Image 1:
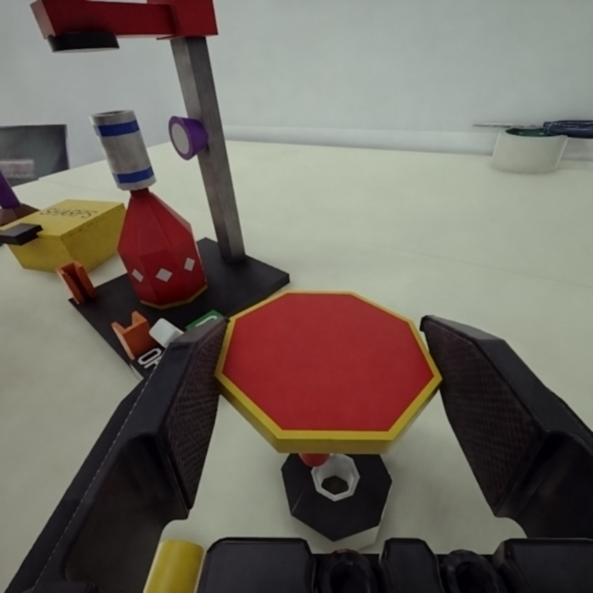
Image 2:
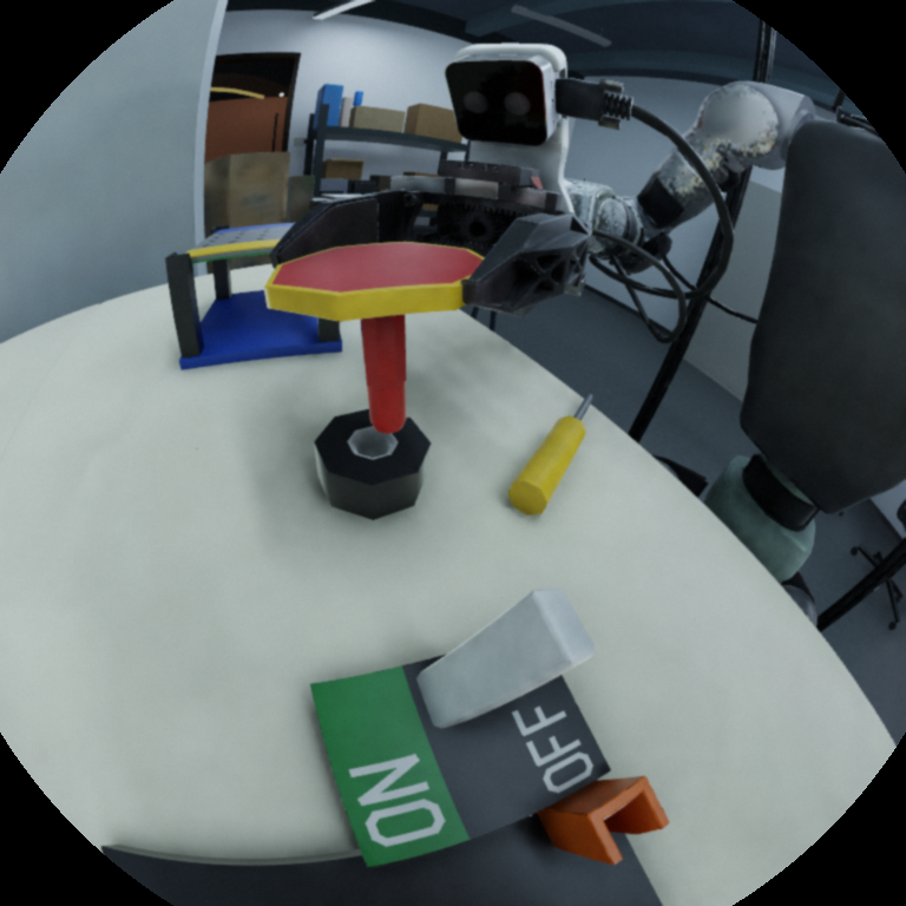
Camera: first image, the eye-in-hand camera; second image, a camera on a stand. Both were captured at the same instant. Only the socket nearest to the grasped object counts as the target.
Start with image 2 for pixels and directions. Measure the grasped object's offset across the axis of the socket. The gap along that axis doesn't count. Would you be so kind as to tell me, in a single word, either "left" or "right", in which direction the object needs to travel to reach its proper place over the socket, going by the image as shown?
left

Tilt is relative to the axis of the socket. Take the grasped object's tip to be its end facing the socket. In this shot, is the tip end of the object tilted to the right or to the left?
It's tilted to the right.

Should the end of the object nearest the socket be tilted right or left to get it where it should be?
left

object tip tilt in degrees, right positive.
6

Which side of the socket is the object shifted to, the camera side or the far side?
The camera side, 6.4 mm.
